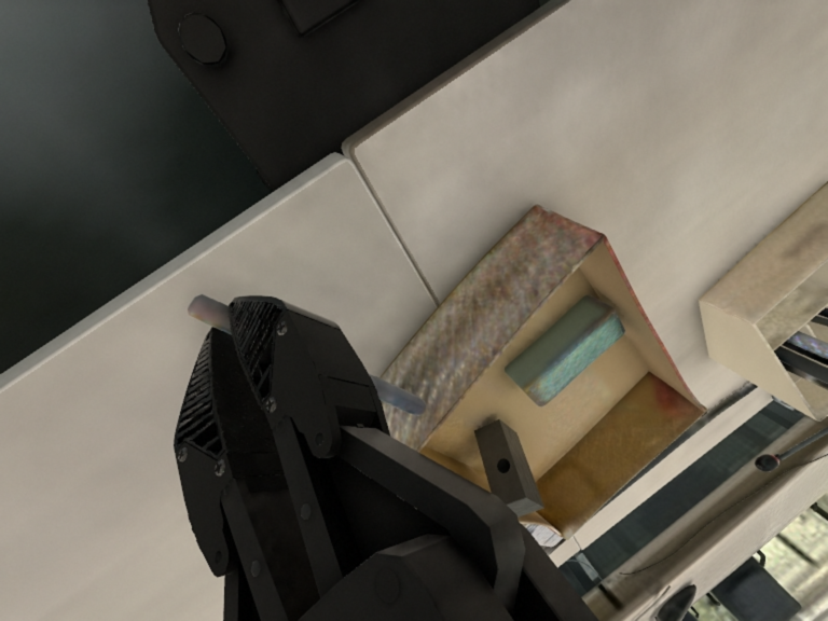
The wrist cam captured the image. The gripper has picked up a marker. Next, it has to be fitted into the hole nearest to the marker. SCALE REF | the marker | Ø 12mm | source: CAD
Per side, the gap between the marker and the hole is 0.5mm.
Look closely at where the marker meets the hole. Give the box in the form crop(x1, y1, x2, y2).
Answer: crop(340, 340, 540, 540)
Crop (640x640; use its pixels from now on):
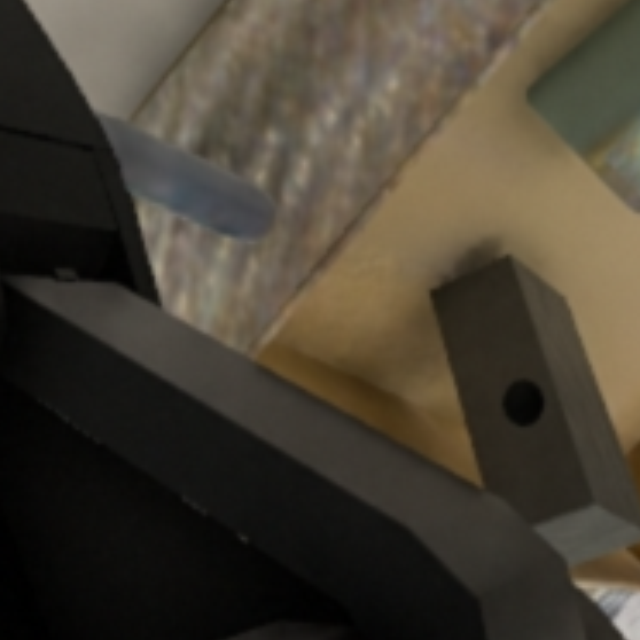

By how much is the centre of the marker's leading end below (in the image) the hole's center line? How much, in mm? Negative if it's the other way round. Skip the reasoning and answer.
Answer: +1.7

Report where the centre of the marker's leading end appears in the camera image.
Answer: (259, 219)

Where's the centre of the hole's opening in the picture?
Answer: (523, 402)

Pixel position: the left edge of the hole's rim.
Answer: (502, 407)

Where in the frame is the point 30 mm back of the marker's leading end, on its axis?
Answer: (155, 171)

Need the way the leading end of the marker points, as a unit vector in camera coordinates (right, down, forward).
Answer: [0.68, 0.46, 0.57]

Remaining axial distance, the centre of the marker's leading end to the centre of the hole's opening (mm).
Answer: 142.1 mm

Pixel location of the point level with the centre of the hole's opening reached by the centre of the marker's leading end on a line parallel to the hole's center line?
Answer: (547, 404)
